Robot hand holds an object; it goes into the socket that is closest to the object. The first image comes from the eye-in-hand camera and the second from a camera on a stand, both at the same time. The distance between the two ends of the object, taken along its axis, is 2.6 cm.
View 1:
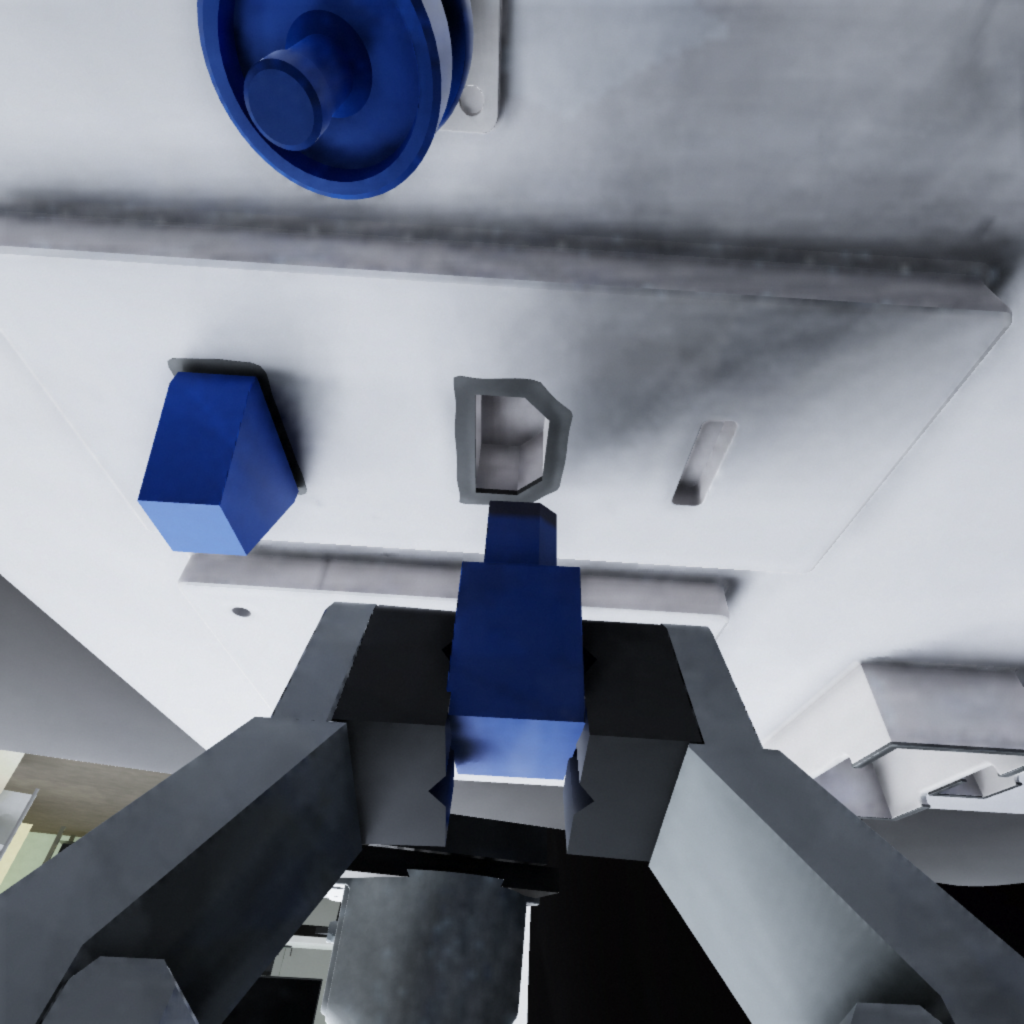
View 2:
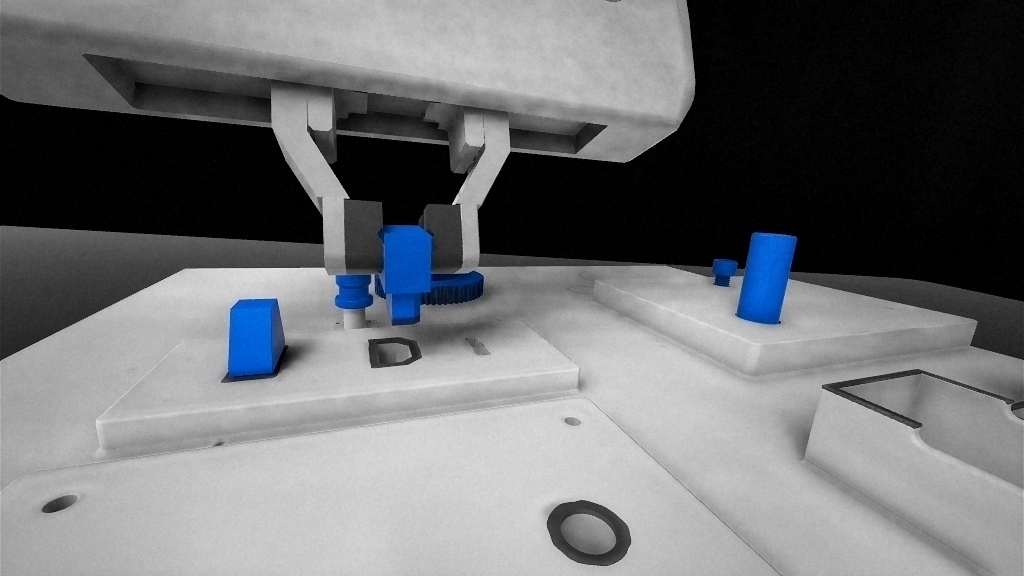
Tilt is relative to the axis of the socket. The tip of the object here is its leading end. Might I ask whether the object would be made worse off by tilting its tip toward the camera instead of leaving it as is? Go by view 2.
No

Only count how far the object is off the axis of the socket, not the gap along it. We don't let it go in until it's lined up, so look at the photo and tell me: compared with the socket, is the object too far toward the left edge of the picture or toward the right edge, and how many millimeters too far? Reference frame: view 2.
Toward the right edge, 2.6 mm

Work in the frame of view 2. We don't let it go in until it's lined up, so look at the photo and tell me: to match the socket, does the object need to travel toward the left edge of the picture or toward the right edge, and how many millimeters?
Toward the left edge, 2.6 mm

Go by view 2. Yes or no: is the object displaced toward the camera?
Yes

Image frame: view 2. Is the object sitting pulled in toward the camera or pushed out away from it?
Pulled in toward the camera, 3.7 mm.

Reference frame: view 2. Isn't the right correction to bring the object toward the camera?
No
